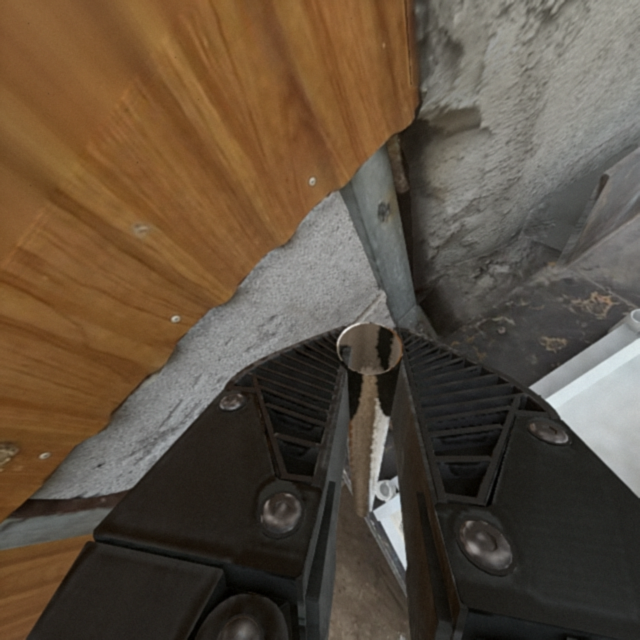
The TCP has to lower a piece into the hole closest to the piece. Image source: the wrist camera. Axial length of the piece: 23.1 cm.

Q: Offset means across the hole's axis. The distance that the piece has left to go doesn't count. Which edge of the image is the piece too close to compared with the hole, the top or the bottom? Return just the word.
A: bottom
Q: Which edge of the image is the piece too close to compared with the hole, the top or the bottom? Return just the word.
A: bottom
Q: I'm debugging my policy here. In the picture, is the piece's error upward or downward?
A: Downward
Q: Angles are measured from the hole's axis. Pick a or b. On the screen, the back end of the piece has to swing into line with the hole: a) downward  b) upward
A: a
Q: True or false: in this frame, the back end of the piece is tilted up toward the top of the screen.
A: True
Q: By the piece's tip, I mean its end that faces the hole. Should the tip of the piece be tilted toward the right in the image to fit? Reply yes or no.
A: yes
